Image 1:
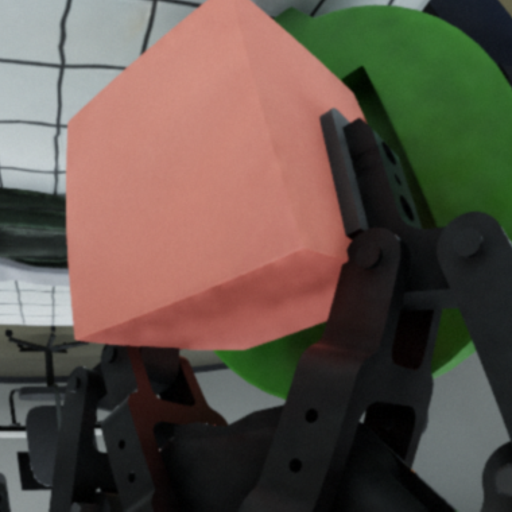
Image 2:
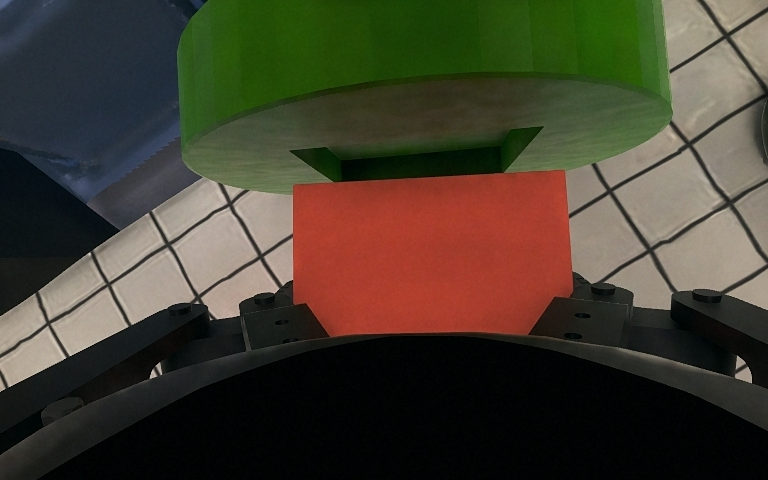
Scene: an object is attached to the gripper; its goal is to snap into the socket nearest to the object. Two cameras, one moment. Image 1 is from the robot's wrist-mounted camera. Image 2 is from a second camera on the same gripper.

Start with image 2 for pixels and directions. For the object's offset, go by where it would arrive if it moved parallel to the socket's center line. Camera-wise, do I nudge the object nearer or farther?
farther
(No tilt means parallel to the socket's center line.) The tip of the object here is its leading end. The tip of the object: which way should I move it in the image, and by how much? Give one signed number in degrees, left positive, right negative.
2°
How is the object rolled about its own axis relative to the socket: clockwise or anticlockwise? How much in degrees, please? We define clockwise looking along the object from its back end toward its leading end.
clockwise, 1°
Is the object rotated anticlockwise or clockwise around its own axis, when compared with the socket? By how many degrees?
clockwise, 1°
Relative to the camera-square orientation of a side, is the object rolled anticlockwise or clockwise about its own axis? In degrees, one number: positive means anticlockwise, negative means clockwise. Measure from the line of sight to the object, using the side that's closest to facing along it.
0
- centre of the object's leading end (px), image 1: (302, 222)
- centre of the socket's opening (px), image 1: (316, 189)
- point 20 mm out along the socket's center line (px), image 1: (285, 175)
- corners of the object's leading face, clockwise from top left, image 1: (211, 179), (355, 90), (429, 281), (245, 350)
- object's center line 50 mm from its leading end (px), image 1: (198, 185)
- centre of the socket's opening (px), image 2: (417, 164)
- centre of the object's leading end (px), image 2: (425, 195)
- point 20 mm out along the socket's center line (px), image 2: (421, 219)
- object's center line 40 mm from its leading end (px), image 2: (430, 317)
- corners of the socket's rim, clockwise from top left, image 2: (288, 150), (544, 125), (502, 174), (341, 188)
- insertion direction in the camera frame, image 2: [-0.07, -1.00, 0.04]
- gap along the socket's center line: 13.7 mm
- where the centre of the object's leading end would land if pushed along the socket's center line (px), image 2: (422, 154)
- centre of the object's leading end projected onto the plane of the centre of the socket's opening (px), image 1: (323, 229)
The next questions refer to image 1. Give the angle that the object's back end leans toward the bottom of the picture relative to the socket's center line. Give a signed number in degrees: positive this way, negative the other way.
-1
